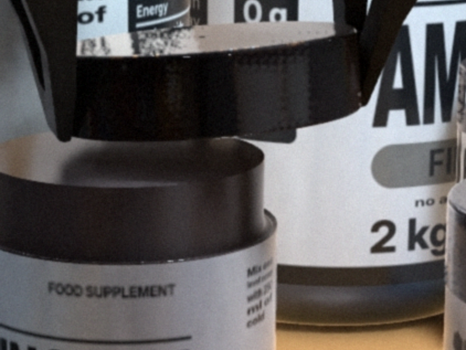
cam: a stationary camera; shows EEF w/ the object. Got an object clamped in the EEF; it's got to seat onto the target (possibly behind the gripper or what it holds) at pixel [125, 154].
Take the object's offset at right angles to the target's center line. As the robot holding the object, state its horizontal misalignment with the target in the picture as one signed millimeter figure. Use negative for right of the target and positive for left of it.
-25.4 mm
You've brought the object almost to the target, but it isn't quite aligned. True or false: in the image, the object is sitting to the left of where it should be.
False
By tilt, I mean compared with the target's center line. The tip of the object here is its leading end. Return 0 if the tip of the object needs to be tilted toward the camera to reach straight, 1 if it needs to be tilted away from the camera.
1
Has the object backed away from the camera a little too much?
Yes
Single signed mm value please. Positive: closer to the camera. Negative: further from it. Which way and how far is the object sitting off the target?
-10.1
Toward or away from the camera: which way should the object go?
Toward the camera
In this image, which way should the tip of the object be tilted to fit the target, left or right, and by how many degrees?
Left, 5 degrees
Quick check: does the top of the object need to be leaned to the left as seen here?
No.
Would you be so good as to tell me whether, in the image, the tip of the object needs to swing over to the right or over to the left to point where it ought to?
It needs to swing 5° over to the left.
